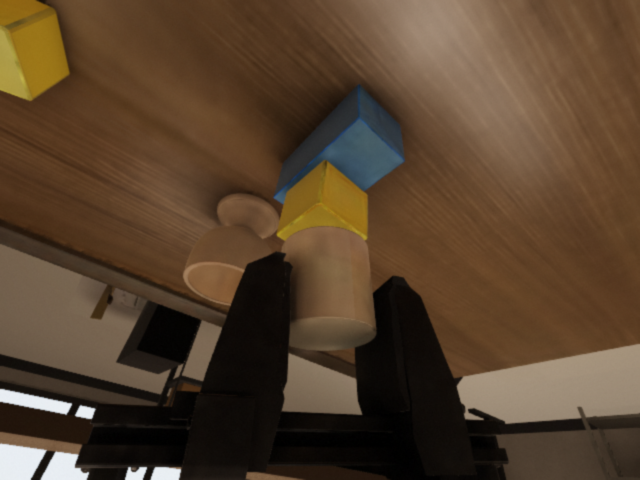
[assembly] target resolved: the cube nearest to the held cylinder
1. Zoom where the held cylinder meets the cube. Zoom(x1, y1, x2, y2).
zoom(110, 10, 480, 380)
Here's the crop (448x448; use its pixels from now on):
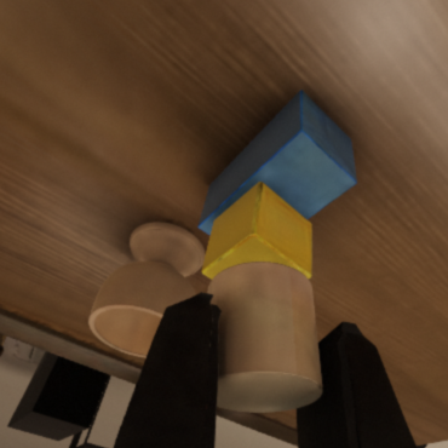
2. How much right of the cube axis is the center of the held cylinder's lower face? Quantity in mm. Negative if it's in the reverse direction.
2.0
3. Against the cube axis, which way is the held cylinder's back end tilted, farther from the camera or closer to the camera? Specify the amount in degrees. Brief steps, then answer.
If it were straight, the held cylinder would be seen about 52° from end-on
It's seen about 57° from end-on
Its back end leans 57 - 52 = 5° farther from the camera, so its leading end points closer to the camera
Final answer: 5 deg farther
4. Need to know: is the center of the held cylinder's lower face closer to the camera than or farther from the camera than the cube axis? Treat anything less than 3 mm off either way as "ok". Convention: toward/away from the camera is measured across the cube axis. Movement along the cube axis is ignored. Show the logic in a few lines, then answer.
Leading end at (260, 292), cube at (255, 275)
Gap along the axis ≈ 21.0 mm
Pushed straight on, it lands at (265, 241)
Its miss has a component of 34.4 px closer to the camera
Scale that way ≈ 1.99 px/mm
Offset = 34.4 / 1.99 = 17.3 mm
Final answer: closer
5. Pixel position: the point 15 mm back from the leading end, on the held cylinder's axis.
(260, 339)
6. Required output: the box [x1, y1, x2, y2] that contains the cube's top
[199, 232, 313, 309]
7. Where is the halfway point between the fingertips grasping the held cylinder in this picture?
(263, 322)
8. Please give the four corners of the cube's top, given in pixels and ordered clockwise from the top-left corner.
(199, 273), (253, 232), (313, 277), (257, 309)
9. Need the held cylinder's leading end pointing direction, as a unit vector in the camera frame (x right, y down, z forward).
[0.00, -0.82, 0.58]
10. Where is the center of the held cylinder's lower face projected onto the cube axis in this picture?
(249, 324)
